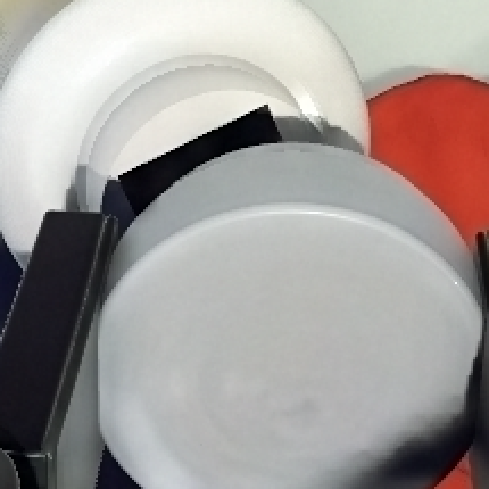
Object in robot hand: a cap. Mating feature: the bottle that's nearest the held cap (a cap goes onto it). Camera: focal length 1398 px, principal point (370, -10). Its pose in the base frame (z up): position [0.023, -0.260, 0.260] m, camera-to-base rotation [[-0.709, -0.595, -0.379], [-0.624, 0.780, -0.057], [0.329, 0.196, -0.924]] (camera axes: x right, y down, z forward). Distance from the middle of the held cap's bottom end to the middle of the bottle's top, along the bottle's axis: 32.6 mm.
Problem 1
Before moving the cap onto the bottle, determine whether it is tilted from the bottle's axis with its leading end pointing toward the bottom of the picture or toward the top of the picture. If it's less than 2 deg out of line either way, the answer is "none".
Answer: up
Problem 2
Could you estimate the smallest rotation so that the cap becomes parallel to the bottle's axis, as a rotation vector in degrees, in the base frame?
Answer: [19, -5, 0]
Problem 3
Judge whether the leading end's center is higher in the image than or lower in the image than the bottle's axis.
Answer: higher
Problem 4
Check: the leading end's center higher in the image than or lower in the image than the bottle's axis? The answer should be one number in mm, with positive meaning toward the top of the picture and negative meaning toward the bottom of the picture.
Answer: +2
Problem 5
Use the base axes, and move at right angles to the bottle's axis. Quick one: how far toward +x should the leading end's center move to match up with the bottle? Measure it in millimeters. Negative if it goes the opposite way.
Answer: -2
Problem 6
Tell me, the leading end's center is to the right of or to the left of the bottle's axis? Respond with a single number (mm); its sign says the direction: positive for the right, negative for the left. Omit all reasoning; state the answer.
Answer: 0
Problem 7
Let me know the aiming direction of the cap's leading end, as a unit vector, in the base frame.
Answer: [-0.09, -0.32, -0.94]
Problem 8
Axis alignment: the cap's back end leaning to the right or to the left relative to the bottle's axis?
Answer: left
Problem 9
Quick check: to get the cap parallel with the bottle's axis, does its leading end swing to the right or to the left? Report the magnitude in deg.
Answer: 16 deg left
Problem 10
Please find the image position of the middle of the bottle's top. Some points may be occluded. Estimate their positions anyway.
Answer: (223, 208)
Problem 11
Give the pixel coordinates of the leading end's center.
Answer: (292, 291)
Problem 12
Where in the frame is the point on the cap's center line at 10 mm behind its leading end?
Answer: (291, 348)
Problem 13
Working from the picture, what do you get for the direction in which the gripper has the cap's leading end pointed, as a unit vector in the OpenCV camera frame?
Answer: [-0.04, -0.38, 0.92]
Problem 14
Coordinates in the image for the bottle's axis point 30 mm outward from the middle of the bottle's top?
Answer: (287, 302)
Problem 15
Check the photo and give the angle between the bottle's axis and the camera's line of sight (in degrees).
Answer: 24
